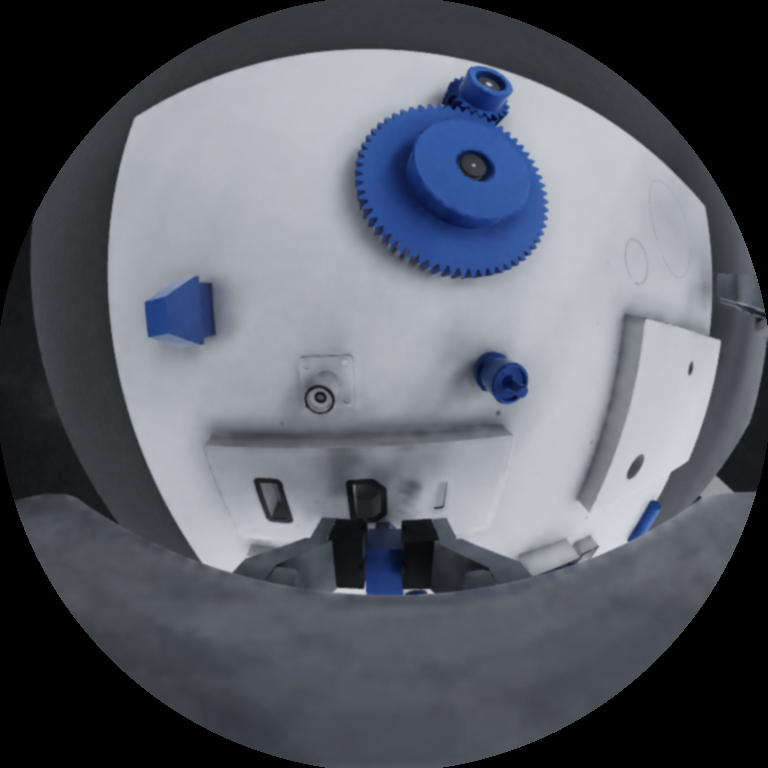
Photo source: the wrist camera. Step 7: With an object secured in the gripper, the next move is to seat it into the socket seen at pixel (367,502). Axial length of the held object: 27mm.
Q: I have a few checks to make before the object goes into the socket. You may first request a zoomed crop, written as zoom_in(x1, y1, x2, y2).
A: zoom_in(290, 440, 490, 640)
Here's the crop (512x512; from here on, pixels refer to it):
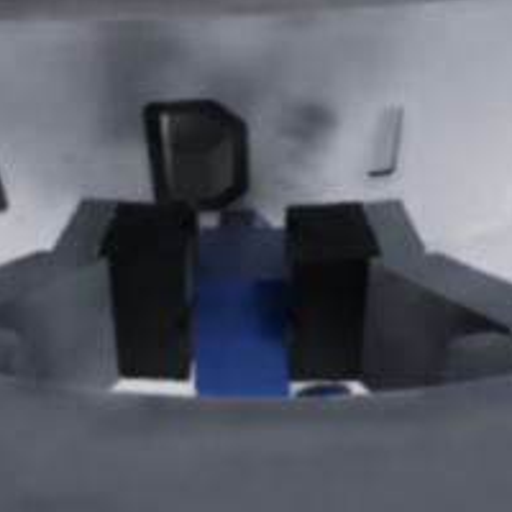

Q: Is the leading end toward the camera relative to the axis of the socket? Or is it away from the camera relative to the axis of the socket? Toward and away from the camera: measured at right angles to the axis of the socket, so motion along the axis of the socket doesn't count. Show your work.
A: Leading end at (246, 259), socket at (198, 160)
Gap along the axis ≈ 4.2 mm
Pushed straight in, it lands at (244, 239)
Its miss has a component of 81.8 px away from the camera
Scale that way ≈ 4.28 px/mm
Offset = 81.8 / 4.28 = 19.1 mm
So: Away

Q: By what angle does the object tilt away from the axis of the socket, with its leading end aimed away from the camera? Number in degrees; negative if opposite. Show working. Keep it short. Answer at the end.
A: If it were straight, the object would be seen about 52° from end-on
It's seen about 27° from end-on
Its tail end leans 52 - 27 = 25° toward the camera, so its leading end points away from the camera
So: 25

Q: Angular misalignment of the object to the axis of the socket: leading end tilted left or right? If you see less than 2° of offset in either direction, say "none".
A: Right
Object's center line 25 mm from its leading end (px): (243, 342)
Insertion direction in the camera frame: [-0.07, -0.31, 0.95]
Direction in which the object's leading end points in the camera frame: [0.02, 0.12, 0.99]
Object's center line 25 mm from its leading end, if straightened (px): (260, 392)
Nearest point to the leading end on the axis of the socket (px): (198, 180)
